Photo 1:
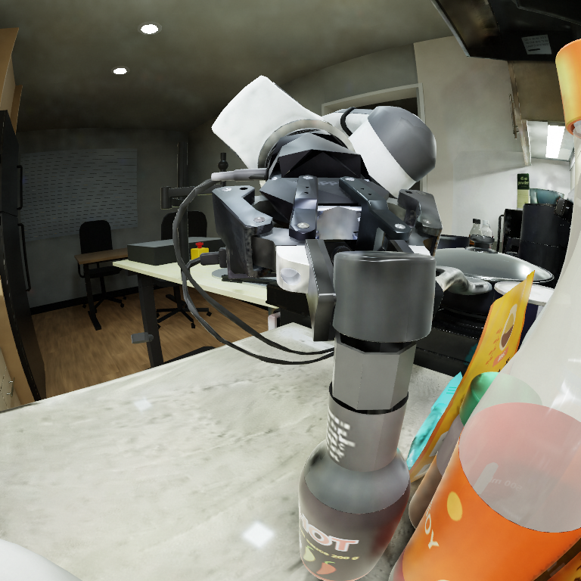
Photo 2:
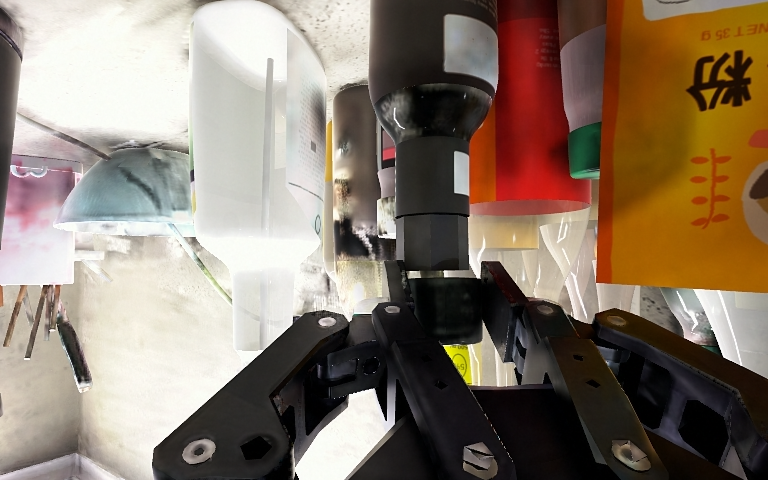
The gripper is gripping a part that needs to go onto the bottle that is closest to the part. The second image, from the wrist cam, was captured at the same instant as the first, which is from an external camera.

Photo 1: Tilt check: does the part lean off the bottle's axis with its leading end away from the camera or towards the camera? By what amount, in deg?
Towards, 3 deg
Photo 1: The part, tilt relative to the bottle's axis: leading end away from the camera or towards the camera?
Towards
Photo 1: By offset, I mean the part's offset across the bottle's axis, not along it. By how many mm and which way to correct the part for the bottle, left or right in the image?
2 mm left
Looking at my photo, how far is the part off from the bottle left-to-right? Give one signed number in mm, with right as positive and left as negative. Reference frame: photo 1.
+2 mm
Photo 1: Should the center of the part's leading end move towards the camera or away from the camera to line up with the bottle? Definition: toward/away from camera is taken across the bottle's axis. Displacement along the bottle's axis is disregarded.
Towards
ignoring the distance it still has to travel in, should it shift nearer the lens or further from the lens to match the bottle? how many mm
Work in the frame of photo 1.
nearer the lens, 2 mm
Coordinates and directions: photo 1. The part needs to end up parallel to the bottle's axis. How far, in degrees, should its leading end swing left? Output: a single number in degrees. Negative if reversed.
2
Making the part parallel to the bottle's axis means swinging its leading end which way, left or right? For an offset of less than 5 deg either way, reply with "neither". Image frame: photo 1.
neither
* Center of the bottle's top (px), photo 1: [374, 336]
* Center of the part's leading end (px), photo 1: [381, 326]
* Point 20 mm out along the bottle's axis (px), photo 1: [379, 278]
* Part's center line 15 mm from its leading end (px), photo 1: [384, 282]
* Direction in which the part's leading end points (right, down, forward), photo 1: [0.01, 0.98, 0.19]
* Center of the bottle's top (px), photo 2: [432, 270]
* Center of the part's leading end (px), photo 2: [438, 279]
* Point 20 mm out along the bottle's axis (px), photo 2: [433, 321]
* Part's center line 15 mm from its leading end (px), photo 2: [439, 317]
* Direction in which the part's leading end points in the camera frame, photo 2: [-0.01, -0.99, 0.13]
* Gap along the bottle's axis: 3 mm
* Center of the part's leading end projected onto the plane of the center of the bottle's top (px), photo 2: [438, 270]
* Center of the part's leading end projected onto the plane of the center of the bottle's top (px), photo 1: [380, 335]
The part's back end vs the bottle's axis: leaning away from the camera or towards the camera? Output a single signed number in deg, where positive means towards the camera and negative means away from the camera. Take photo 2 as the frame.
4
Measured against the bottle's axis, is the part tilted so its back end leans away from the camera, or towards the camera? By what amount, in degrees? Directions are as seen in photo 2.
Towards, 4 deg
